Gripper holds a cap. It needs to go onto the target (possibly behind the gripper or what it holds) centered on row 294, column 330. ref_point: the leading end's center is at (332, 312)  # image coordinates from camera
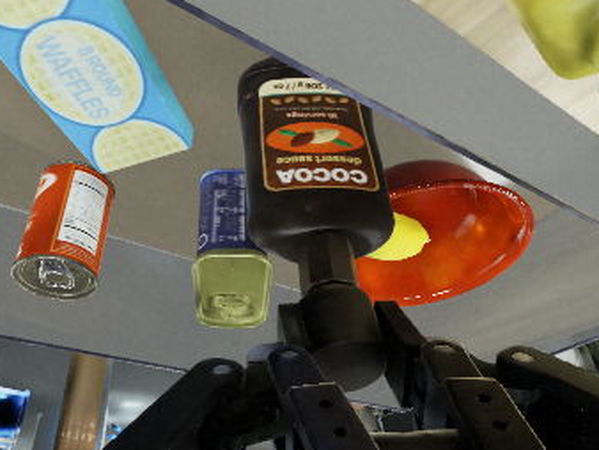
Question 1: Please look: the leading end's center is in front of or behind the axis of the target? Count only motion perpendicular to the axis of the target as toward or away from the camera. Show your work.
Leading end at (332, 312), target at (330, 294)
Gap along the axis ≈ 17.9 mm
Pushed straight on, it lands at (327, 273)
Its miss has a component of 21.1 px toward the viewer
Scale that way ≈ 1.27 px/mm
Offset = 21.1 / 1.27 = 16.6 mm
So: in front
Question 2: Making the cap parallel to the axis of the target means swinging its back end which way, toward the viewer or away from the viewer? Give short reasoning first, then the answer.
Leading end at (332, 312)
20 mm back along its center line: (341, 355)
If it were straight, that would be at (339, 362)
The difference has a component of 5.4 px toward the viewer
At about 1.11 px/mm, that's 5.4 / 1.11 = 4.9 mm
Its back end leans asin(4.9 / 20) = 14° that way, so its leading end points away from the viewer
So: away
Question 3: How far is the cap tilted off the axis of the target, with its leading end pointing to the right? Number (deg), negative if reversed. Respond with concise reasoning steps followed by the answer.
Leading end at (332, 312)
20 mm back along its center line: (341, 355)
If it were straight, that would be at (339, 362)
The difference has a component of 3.3 px to the right
At about 2.9 px/mm, that's 3.3 / 2.9 = 1.1 mm
Its back end leans asin(1.1 / 20) = 3° that way, so its leading end points to the left
So: -3
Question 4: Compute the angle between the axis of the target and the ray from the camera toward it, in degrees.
60°
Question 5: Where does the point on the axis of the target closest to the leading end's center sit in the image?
(335, 331)
